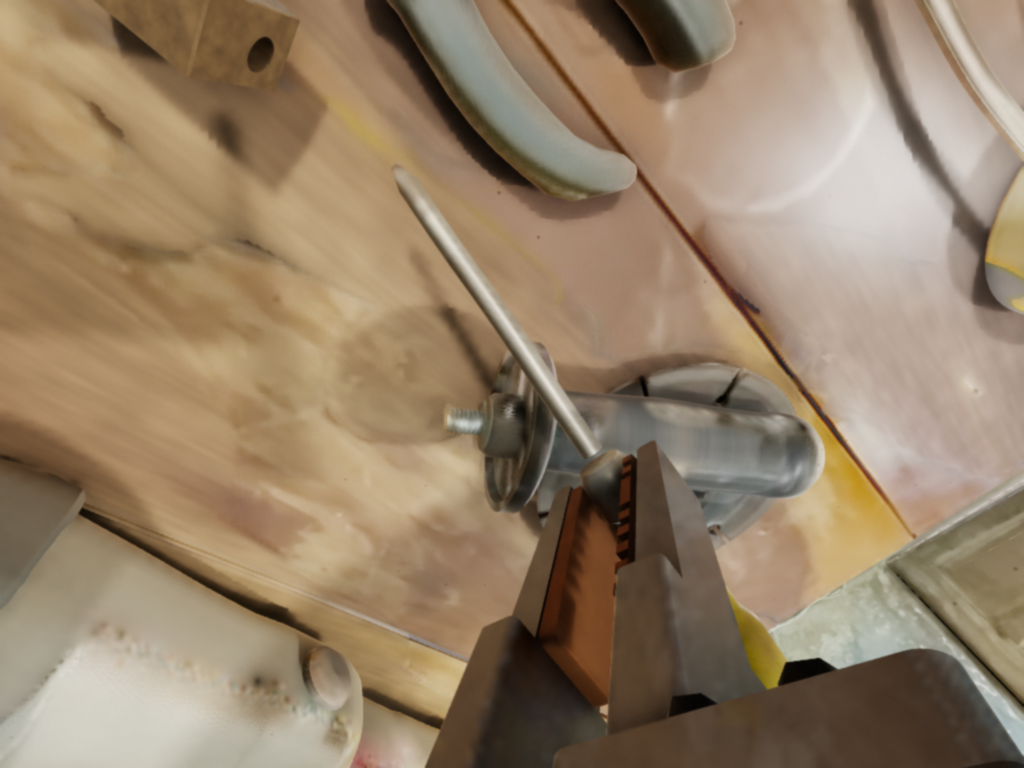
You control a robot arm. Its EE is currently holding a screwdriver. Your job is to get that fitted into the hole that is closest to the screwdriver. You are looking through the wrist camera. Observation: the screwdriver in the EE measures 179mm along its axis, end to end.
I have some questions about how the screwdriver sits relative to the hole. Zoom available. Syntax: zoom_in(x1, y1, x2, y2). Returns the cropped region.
zoom_in(230, 0, 660, 430)
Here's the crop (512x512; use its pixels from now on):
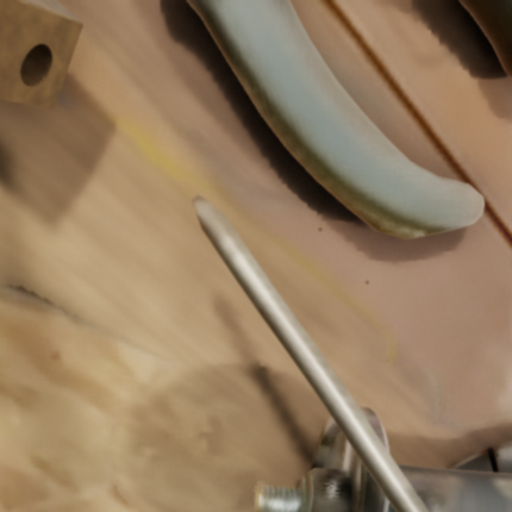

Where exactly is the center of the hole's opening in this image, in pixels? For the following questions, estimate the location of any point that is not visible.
(36, 65)

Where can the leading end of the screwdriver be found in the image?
(196, 197)

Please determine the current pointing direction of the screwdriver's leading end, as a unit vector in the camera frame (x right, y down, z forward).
[-0.56, -0.83, 0.00]

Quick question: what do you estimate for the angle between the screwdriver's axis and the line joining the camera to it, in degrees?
64°

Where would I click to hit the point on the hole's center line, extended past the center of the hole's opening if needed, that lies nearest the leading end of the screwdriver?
(191, 193)

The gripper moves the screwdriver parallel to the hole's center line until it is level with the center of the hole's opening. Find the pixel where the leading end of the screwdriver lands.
(43, 71)

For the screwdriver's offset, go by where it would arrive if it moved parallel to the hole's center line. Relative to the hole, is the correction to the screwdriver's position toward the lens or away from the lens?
Toward the lens

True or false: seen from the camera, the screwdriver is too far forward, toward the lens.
False

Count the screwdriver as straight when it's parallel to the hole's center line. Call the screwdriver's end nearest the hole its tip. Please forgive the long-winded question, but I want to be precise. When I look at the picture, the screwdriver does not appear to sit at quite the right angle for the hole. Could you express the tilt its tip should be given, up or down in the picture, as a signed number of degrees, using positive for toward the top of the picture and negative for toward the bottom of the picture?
-16°

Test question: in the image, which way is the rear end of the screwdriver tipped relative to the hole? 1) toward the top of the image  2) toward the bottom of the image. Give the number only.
2

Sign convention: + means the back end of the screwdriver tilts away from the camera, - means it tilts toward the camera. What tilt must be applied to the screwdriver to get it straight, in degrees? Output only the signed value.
+4

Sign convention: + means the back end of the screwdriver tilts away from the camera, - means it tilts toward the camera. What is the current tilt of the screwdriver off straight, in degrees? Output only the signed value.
-4
